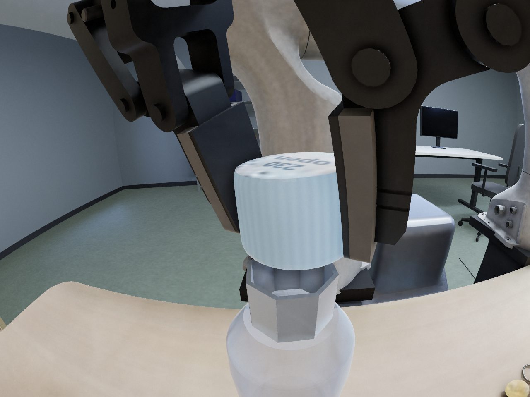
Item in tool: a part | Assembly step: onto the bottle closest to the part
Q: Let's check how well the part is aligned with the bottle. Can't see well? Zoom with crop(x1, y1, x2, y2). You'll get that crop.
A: crop(190, 110, 440, 360)
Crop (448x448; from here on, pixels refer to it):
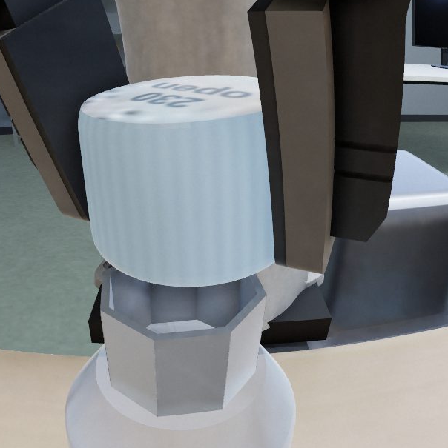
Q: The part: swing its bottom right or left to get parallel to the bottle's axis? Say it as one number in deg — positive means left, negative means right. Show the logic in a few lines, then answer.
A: Bottom at [195, 225]
20 mm back along its center line: [187, 108]
If it were straight, that would be at [193, 106]
The difference has a component of 6.0 px left
At about 6.67 px/mm, that's 6.0 / 6.67 = 0.9 mm
Its back end leans asin(0.9 / 20) = 3° that way, so its bottom points right
Answer: 3
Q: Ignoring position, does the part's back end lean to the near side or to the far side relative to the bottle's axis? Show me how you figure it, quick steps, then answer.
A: If it were straight, the part would be seen about 63° from end-on
It's seen about 60° from end-on
Its back end leans 63 - 60 = 3° to the near side, so its bottom points to the far side
Answer: Near side
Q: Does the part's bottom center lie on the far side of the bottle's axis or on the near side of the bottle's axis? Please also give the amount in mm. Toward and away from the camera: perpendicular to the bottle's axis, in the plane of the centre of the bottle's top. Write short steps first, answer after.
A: Bottom at [195, 225], bottle at [181, 284]
Gap along the axis ≈ 8.9 mm
Pushed straight on, it lands at [194, 270]
Its miss has a component of 14.0 px to the far side
Scale that way ≈ 3.26 px/mm
Offset = 14.0 / 3.26 = 4.3 mm
Answer: 4.3 mm to the far side
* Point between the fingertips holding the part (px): [196, 178]
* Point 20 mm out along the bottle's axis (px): [179, 172]
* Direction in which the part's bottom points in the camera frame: [0.11, 0.93, 0.34]
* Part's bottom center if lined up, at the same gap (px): [180, 238]
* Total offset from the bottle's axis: 4.9 mm
